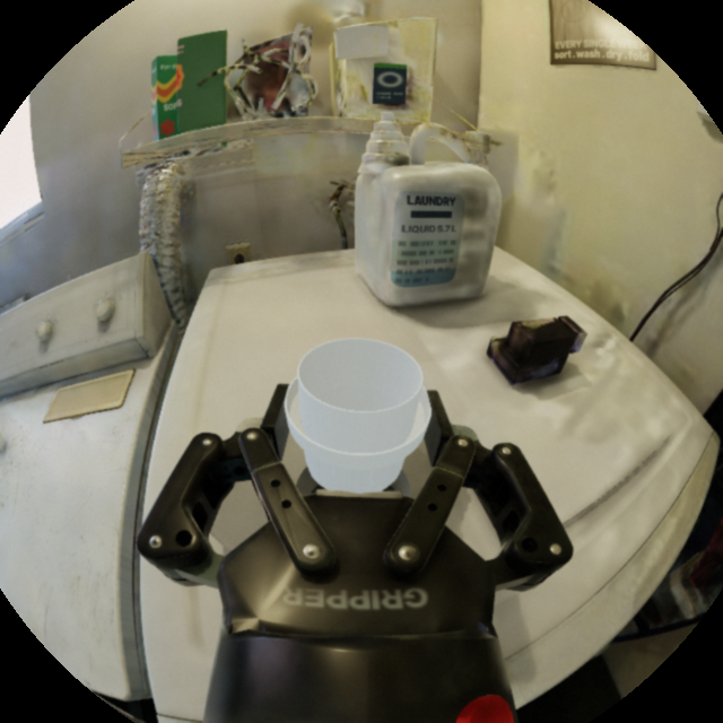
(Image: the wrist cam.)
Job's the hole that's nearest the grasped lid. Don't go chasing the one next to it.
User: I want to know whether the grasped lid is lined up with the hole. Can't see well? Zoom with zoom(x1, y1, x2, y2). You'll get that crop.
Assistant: zoom(170, 320, 480, 630)
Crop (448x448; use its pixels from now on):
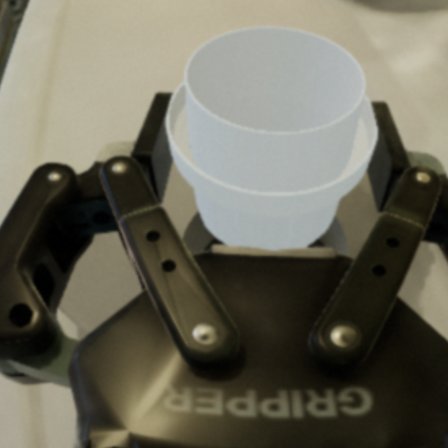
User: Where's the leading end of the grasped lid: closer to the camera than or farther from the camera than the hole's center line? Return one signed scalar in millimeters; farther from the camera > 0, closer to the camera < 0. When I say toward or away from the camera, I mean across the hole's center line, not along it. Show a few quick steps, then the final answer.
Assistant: Lower end at x=266, y=198, hole at x=263, y=252
Gap along the axis ≈ 4.8 mm
Pushed straight in, it lands at x=266, y=203
Its miss has a component of 48.2 px farther from the camera
Scale that way ≈ 2.11 px/mm
Offset = 48.2 / 2.11 = 22.8 mm
Final answer: 22.8
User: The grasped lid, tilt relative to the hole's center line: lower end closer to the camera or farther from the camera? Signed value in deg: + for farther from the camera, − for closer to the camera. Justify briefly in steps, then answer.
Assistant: Lower end at x=266, y=198
50 mm back along its center line: x=273, y=106
If it were straight, that would be at x=263, y=117
The difference has a component of 11.5 px farther from the camera
At about 2.19 px/mm, that's 11.5 / 2.19 = 5.3 mm
Its rear end leans asin(5.3 / 50) = 6° that way, so its lower end points closer to the camera
Final answer: -6
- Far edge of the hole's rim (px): x=260, y=183
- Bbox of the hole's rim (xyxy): [179, 183, 348, 332]
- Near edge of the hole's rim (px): x=268, y=332
